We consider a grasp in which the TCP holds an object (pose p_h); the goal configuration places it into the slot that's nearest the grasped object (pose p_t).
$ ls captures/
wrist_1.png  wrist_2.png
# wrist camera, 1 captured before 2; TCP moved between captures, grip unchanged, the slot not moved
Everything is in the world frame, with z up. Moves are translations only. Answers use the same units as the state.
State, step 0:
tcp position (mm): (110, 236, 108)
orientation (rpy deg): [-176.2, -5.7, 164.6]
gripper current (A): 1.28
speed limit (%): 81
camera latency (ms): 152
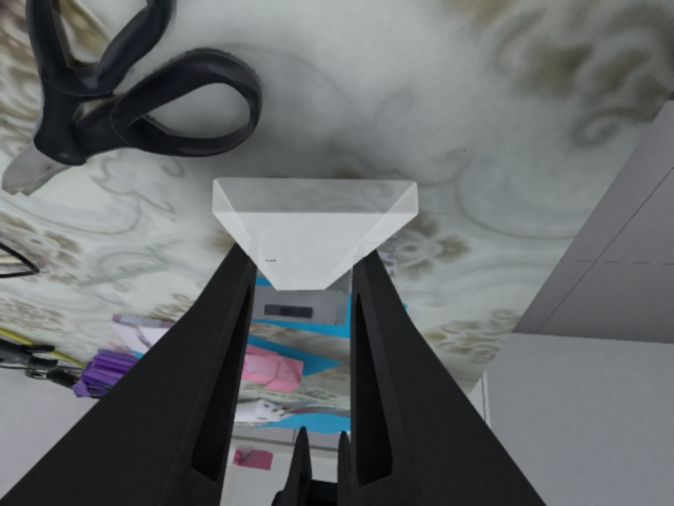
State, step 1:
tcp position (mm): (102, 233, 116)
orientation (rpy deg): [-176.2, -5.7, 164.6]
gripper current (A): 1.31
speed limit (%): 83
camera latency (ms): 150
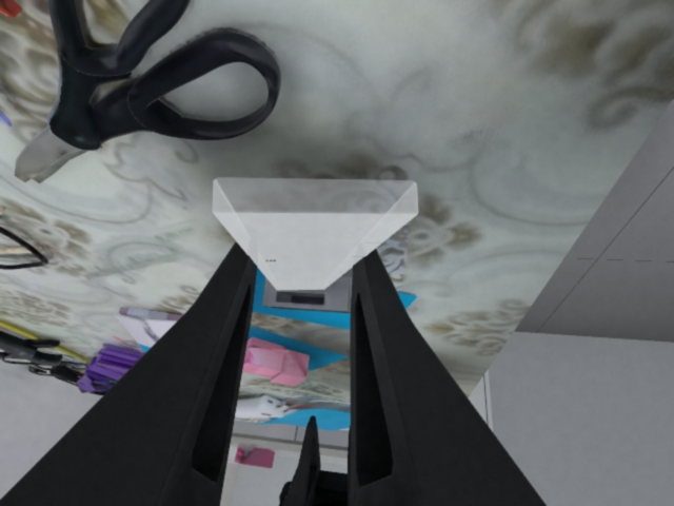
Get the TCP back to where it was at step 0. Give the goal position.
(110, 236, 108)
